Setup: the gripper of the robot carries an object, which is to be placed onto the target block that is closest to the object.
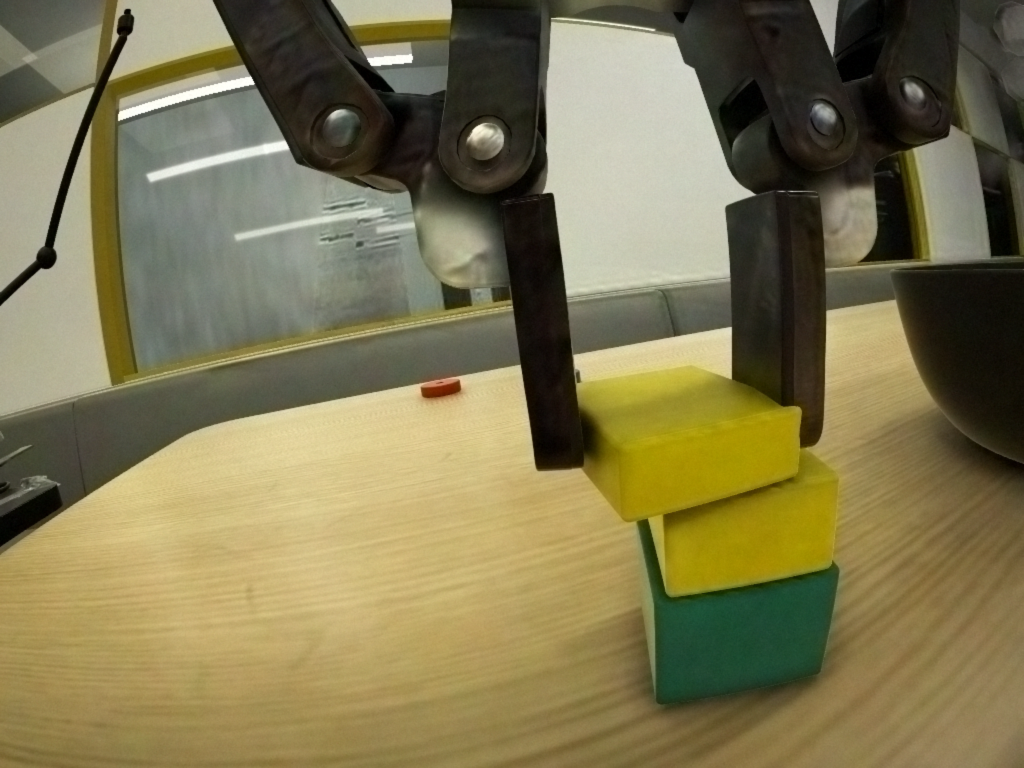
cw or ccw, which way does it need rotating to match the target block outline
cw
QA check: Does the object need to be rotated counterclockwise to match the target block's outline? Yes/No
No
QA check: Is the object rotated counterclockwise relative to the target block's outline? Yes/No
Yes
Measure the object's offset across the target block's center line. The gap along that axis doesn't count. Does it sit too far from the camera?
No.
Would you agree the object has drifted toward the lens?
Yes
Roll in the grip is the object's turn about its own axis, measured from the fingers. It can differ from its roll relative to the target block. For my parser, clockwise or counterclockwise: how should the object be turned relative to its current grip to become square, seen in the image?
clockwise
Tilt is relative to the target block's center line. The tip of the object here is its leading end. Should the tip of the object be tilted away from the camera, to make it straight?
No
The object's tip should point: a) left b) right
b
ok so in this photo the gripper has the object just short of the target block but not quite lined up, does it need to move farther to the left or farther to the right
farther to the right
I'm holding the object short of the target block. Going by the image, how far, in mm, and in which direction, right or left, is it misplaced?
10 mm, left
